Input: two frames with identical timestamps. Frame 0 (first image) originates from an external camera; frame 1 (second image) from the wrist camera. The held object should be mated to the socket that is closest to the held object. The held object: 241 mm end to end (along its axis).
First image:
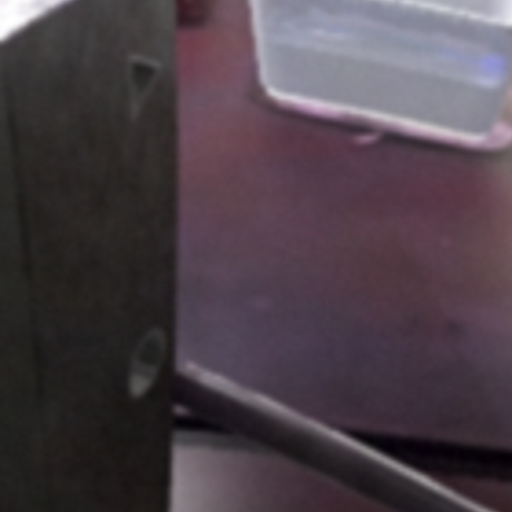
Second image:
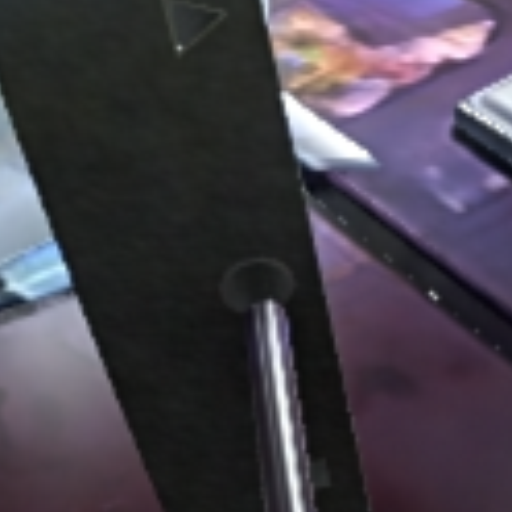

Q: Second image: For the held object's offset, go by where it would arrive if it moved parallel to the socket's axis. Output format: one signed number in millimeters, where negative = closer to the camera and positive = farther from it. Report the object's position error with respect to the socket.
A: 2.0
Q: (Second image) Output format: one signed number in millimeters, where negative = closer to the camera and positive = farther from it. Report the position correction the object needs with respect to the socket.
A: -2.0
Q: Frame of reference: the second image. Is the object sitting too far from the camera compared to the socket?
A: Yes
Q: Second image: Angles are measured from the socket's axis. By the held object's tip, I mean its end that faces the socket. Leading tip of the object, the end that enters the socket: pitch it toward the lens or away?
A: Away
